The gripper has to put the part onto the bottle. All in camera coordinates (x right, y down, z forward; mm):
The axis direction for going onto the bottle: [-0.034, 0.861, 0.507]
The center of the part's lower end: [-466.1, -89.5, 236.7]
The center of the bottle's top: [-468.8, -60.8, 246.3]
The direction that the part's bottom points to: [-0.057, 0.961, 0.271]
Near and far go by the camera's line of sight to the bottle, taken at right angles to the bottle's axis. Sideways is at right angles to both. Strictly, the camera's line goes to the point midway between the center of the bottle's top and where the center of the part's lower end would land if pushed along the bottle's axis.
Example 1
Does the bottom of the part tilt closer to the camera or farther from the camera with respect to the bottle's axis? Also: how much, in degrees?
Closer, 5.8°
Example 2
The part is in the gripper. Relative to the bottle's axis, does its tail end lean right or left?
Right
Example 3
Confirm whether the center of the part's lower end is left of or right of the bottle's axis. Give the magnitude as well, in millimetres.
Right, 6.4 mm
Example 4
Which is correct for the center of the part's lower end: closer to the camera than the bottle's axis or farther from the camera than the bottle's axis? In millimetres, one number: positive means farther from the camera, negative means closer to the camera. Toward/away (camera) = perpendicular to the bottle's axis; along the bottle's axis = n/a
1.5
